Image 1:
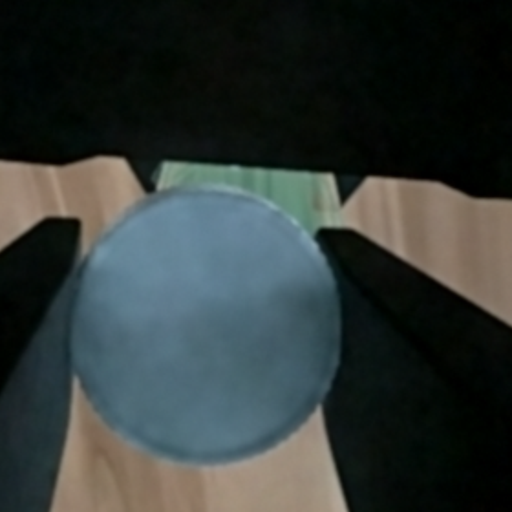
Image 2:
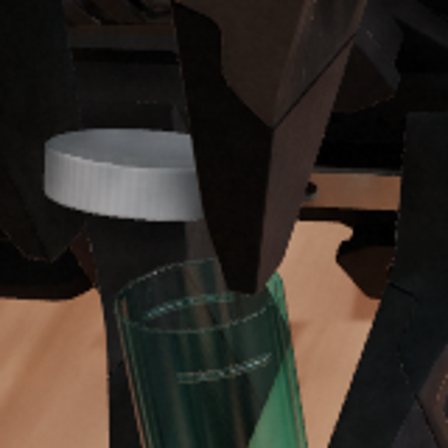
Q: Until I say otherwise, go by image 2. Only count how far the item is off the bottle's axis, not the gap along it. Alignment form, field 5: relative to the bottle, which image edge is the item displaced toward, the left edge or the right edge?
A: Left edge
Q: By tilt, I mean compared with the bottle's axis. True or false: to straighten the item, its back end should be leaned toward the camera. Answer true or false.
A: true
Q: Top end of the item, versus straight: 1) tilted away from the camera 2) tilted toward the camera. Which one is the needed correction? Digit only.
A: 2
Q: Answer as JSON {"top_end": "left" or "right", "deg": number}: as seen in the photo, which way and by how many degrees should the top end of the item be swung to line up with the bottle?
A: {"top_end": "left", "deg": 12}
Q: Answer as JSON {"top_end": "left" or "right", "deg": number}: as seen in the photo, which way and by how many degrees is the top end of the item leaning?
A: {"top_end": "right", "deg": 12}
